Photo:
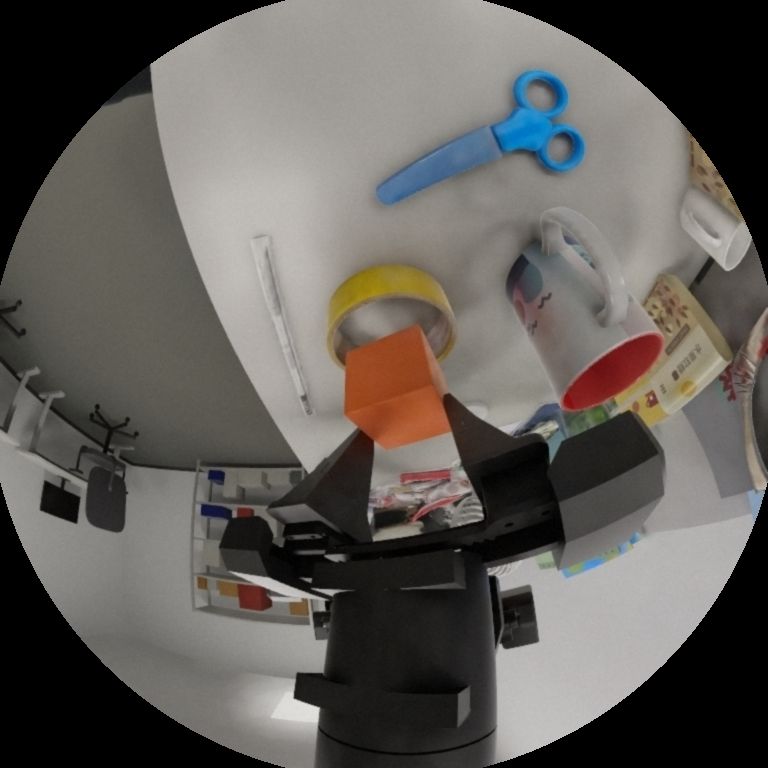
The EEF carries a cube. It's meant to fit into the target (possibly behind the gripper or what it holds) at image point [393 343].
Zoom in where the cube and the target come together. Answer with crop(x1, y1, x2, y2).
crop(280, 240, 530, 490)
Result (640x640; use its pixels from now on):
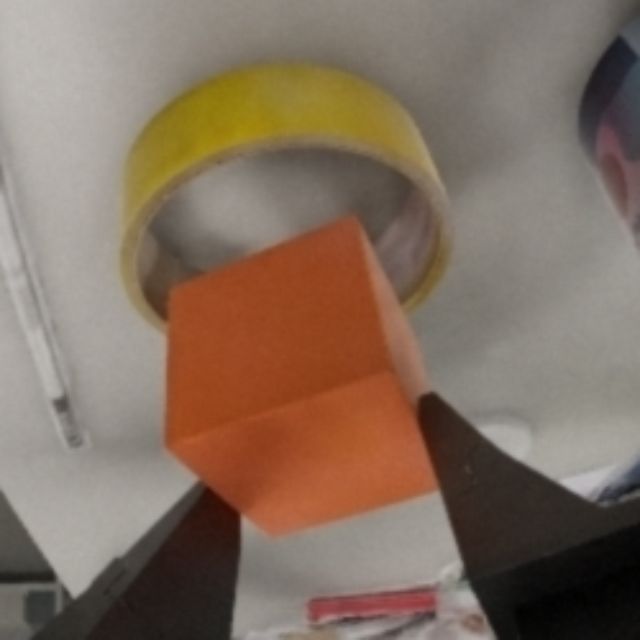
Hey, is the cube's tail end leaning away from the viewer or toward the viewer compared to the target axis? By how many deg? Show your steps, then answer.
Leading end at [300, 315]
30 mm back along its center line: [313, 407]
If it were straight, that would be at [317, 413]
The difference has a component of 6.3 px toward the viewer
At about 2.05 px/mm, that's 6.3 / 2.05 = 3.1 mm
Its tail end leans asin(3.1 / 30) = 6° that way, so its leading end points away from the viewer
=> Toward, 6 degrees
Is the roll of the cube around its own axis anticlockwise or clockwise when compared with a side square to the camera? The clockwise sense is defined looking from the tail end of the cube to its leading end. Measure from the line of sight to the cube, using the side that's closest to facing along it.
Anticlockwise
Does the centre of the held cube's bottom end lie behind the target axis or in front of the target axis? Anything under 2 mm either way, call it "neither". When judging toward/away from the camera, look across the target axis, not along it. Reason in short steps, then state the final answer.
Leading end at [300, 315], target at [290, 265]
Gap along the axis ≈ 9.8 mm
Pushed straight in, it lands at [295, 287]
Its miss has a component of 23.1 px away from the viewer
Scale that way ≈ 2.43 px/mm
Offset = 23.1 / 2.43 = 9.5 mm
=> Behind
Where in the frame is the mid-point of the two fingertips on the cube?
[330, 441]
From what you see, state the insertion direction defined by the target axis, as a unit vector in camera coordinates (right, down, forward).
[-0.11, -0.83, 0.55]
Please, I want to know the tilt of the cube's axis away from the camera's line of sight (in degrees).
47 degrees
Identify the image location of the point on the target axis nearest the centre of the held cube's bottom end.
[295, 293]
